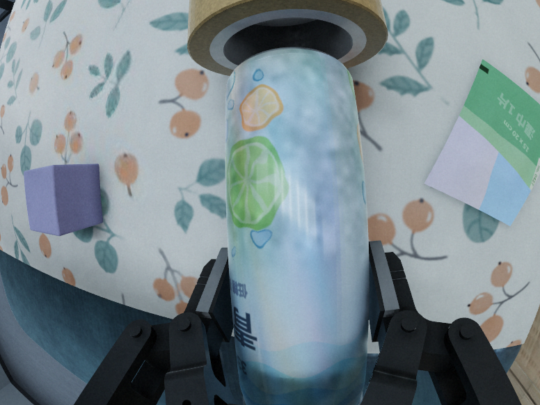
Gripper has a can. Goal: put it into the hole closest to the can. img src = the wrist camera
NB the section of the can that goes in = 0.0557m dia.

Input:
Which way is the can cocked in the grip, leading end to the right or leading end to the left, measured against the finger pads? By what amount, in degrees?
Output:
0°

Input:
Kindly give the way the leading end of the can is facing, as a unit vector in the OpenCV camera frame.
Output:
[-0.04, -0.99, 0.10]

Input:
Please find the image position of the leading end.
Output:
(288, 77)

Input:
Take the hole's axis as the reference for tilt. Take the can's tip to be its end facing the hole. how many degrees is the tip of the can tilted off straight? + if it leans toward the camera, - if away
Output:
-12°

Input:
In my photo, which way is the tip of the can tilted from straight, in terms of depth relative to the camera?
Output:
Away from the camera

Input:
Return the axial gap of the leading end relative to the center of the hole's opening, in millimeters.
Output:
12.1 mm

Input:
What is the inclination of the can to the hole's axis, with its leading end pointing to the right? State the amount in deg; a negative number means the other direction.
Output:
1

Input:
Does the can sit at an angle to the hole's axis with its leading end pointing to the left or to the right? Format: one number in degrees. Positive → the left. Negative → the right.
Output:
-1

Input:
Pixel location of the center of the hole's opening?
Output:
(288, 49)

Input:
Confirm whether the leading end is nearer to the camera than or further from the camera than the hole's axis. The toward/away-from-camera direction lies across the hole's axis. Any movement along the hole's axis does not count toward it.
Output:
Further

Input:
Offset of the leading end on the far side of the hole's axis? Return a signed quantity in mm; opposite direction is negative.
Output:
4.6

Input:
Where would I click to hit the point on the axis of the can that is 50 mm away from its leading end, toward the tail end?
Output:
(295, 188)

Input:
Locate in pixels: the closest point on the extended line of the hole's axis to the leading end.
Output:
(290, 74)
